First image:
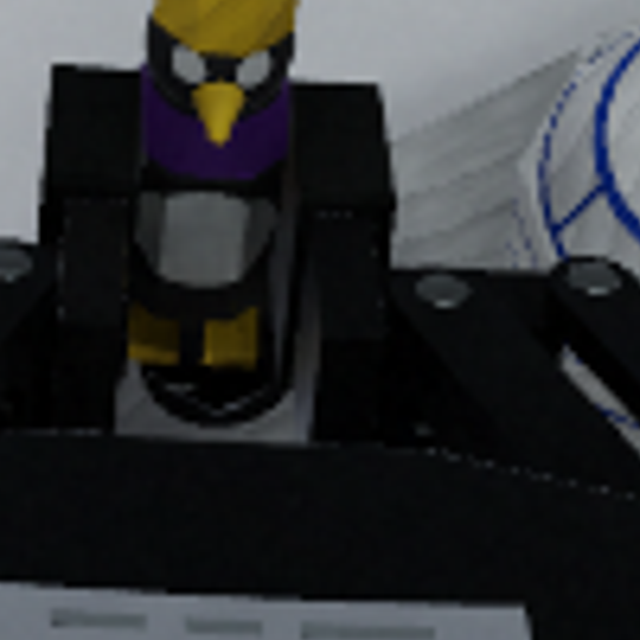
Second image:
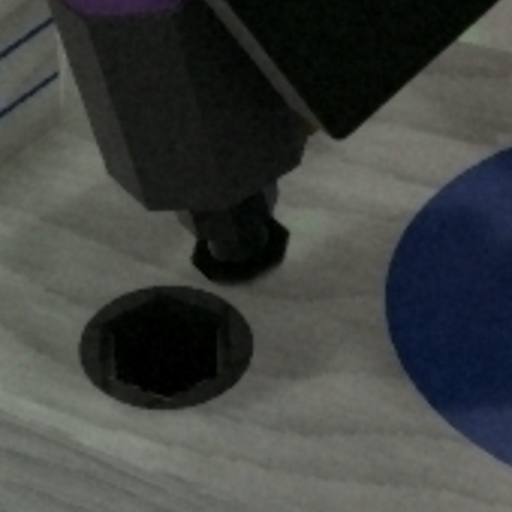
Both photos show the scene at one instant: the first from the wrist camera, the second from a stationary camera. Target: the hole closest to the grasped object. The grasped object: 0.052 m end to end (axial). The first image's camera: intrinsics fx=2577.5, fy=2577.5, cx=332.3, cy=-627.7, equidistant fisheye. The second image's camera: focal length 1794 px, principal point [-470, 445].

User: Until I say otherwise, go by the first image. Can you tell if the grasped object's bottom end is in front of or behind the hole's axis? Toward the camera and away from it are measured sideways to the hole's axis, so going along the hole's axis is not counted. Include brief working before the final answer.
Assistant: The first image: leading end at [179, 367], hole at [218, 357]
The second image: leading end at [245, 266], hole at [164, 346]
Let g be the gap along the axis, d the offset away from the first image's camera, and s the offset to the right in the first image
s ≈ -3.4 mm
In the first image it looks -0.7 mm out along the axis: 0.46 g + 0.89 d + 0.01 s = -0.7
In the second image it looks 6.1 mm out along the axis: 0.66 g - 0.44 d + 0.61 s = 6.1
Solving: g = 8.8 mm, d = -5.3 mm
Answer: In front
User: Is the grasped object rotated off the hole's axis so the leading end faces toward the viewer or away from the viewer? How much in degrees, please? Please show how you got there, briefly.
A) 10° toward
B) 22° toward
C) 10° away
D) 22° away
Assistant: If it were straight, the grasped object would be seen about 27° from end-on
It's seen about 37° from end-on
Its rear end leans 37 - 27 = 10° away from the viewer, so its leading end points toward the viewer
Answer: A
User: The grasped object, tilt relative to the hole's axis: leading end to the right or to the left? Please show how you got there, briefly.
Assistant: Leading end at [179, 367]
30 mm back along its center line: [208, 132]
If it were straight, that would be at [162, 183]
The difference has a component of 50.5 px to the right
At about 13.46 px/mm, that's 50.5 / 13.46 = 3.8 mm
Its rear end leans asin(3.8 / 30) = 7° that way, so its leading end points to the left
Answer: Left
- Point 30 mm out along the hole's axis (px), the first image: [206, 181]
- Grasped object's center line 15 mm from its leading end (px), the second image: [206, 131]
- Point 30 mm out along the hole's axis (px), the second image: [157, 75]
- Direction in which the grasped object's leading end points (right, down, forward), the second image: [0.46, 0.61, 0.65]
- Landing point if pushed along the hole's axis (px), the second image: [244, 339]
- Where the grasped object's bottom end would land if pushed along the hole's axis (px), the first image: [184, 413]
